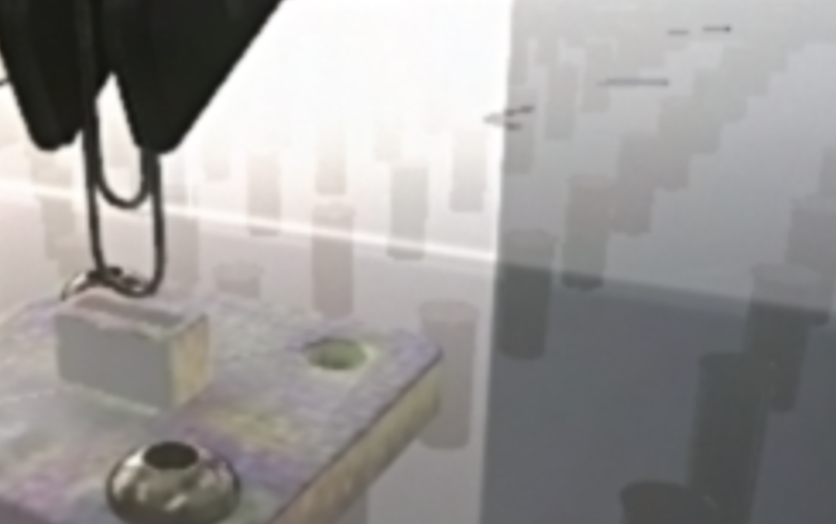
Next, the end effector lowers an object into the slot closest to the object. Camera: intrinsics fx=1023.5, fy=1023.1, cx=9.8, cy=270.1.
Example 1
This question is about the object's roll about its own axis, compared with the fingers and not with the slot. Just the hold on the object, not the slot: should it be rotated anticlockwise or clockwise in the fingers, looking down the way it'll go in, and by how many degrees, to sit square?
Anticlockwise, 17°
